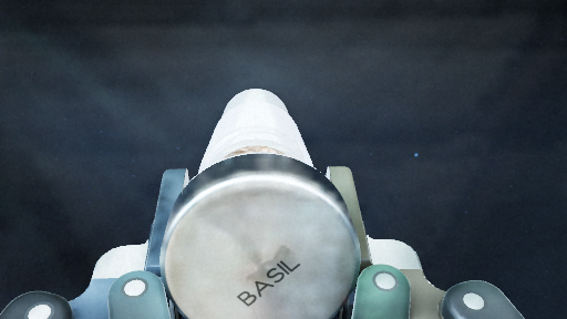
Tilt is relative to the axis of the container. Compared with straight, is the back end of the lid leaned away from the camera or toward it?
Away from the camera
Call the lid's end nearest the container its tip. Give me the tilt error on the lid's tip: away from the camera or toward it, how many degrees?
Toward the camera, 9.0°
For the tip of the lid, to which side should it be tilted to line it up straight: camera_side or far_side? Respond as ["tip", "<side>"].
["tip", "far_side"]
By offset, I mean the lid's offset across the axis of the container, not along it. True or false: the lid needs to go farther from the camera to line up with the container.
True
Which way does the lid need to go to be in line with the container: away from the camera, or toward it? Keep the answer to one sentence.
It needs to go away from the camera.
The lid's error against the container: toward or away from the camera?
Toward
